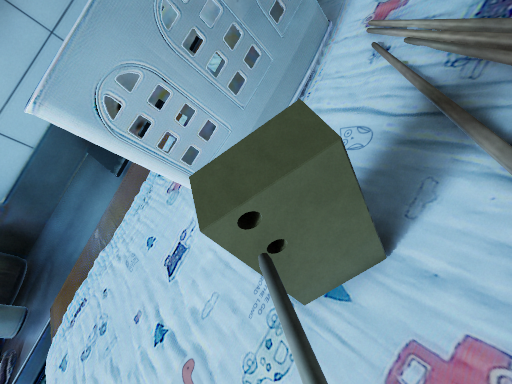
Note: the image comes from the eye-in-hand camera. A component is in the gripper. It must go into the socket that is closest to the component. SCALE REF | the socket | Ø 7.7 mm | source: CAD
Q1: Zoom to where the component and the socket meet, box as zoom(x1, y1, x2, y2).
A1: zoom(170, 180, 360, 370)
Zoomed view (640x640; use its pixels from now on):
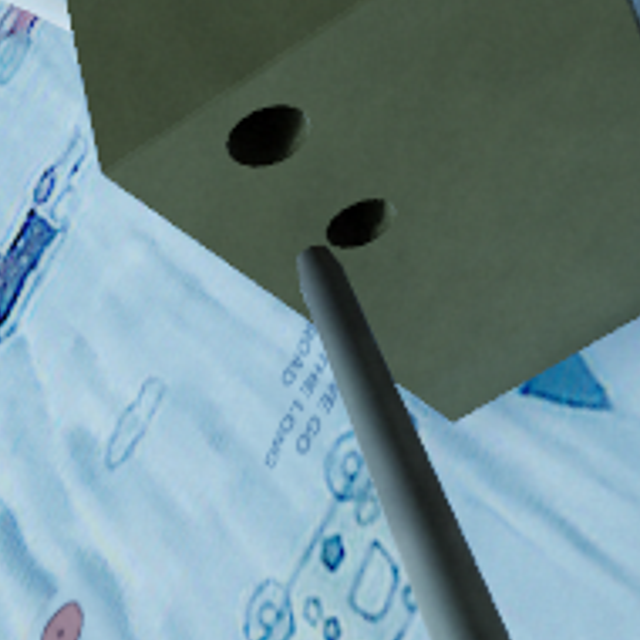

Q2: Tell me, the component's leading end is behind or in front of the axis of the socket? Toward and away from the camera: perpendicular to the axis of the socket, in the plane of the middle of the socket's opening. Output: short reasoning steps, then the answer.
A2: Leading end at [312, 254], socket at [268, 136]
Gap along the axis ≈ 12.2 mm
Pushed straight in, it lands at [268, 143]
Its miss has a component of 6.0 px away from the viewer
Scale that way ≈ 7.33 px/mm
Offset = 6.0 / 7.33 = 0.8 mm
Answer: Behind

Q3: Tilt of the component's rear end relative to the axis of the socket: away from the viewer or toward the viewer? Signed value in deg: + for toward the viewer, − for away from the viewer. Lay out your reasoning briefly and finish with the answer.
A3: If it were straight, the component would be seen about 58° from end-on
It's seen about 61° from end-on
Its rear end leans 61 - 58 = 3° away from the viewer, so its leading end points toward the viewer
Answer: -3

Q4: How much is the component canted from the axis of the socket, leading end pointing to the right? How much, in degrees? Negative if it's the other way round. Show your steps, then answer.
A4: Leading end at [312, 254]
20 mm back along its center line: [418, 514]
If it were straight, that would be at [413, 510]
The difference has a component of 3.4 px to the right
At about 15.77 px/mm, that's 3.4 / 15.77 = 0.2 mm
Its rear end leans asin(0.2 / 20) = 1° that way, so its leading end points to the left
Answer: -1
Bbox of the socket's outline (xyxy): [226, 105, 310, 167]
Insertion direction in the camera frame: [-0.30, -0.64, 0.71]
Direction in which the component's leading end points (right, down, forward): [-0.32, -0.68, 0.66]
